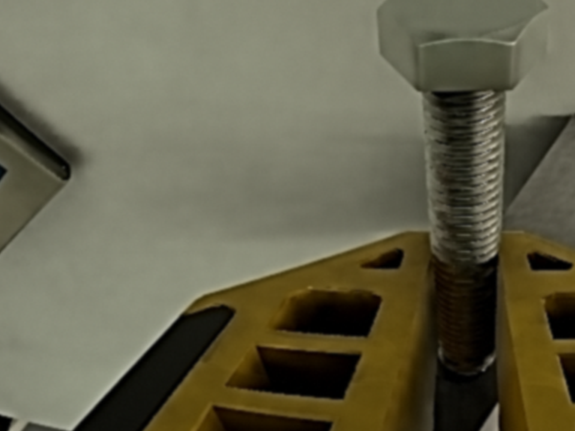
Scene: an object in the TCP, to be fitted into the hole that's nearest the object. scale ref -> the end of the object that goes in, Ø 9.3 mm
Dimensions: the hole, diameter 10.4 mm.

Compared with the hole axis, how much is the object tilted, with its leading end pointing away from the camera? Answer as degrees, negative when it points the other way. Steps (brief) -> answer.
If it were straight, the object would be seen about 27° from end-on
It's seen about 34° from end-on
Its back end leans 34 - 27 = 7° away from the camera, so its leading end points toward the camera
Answer: -7
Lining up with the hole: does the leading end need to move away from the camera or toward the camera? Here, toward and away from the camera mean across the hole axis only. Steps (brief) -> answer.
Leading end at [467, 354], hole at [460, 356]
Gap along the axis ≈ 4.6 mm
Pushed straight in, it lands at [469, 366]
Its miss has a component of 11.5 px toward the camera
Scale that way ≈ 5.19 px/mm
Offset = 11.5 / 5.19 = 2.2 mm
Answer: away
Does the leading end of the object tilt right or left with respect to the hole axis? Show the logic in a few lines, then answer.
Leading end at [467, 354]
50 mm back along its center line: [463, 94]
If it were straight, that would be at [430, 134]
The difference has a component of 40.9 px right
At about 9.35 px/mm, that's 40.9 / 9.35 = 4.4 mm
Its back end leans asin(4.4 / 50) = 5° that way, so its leading end points left
Answer: left
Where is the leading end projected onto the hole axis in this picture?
[458, 344]
